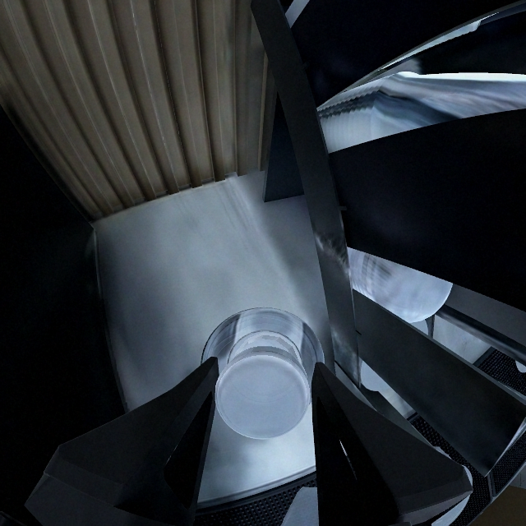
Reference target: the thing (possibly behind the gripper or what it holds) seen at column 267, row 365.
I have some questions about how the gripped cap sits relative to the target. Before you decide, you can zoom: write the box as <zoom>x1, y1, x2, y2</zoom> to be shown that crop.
<zoom>160, 260, 370, 470</zoom>
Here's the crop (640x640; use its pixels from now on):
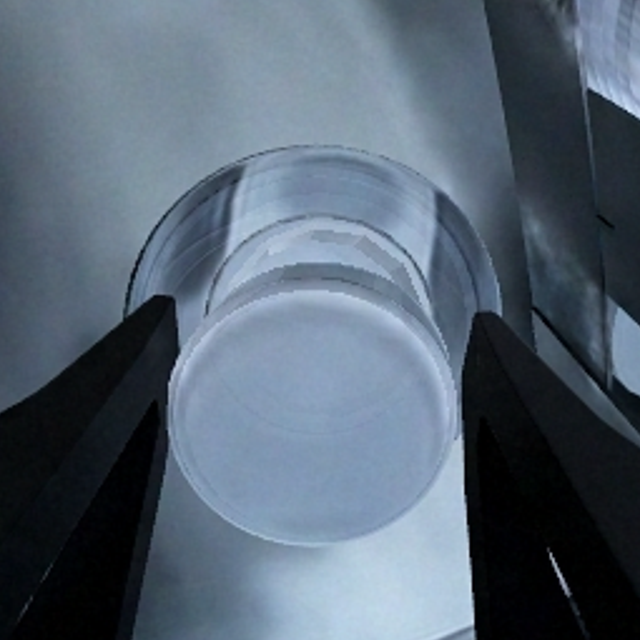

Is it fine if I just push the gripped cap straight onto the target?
No. Tilt the gripped cap's back end 3.3° right and 7.4° up in the image, pivoting on its leading end. Move the gripped cap 2.4 mm right and 11.2 mm up in the image. Then slide it straight on.

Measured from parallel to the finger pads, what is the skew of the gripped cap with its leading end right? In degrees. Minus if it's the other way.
-1.0

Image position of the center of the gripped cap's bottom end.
(317, 391)

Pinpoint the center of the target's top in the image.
(327, 323)

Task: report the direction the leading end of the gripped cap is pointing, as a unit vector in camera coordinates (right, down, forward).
[0.00, 0.27, 0.96]

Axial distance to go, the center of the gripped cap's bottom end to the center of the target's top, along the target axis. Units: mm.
Can't tell exactly from nearly end-on: roughly 2 to 18 mm. A look from the side would help.

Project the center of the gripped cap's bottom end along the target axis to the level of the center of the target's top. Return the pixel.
(313, 386)

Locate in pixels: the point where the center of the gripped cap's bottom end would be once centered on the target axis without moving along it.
(332, 322)
